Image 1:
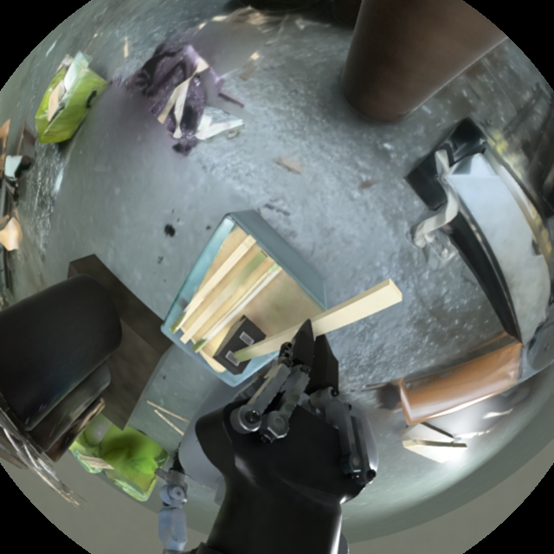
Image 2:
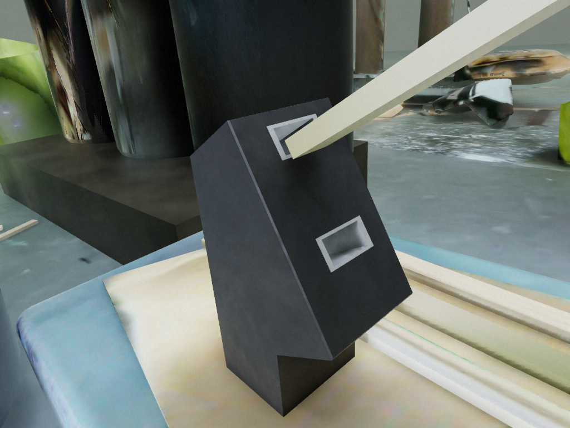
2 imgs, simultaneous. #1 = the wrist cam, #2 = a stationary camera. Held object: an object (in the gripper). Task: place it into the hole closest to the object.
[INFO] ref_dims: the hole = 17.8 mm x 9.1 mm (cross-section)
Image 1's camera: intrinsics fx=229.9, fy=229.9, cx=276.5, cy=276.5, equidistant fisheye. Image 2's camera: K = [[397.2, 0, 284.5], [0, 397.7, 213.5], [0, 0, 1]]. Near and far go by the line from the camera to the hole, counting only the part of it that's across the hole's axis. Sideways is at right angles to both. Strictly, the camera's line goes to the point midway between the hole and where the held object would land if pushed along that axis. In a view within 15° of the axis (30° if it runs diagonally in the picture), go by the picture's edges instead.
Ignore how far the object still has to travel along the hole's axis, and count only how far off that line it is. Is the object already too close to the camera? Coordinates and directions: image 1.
No
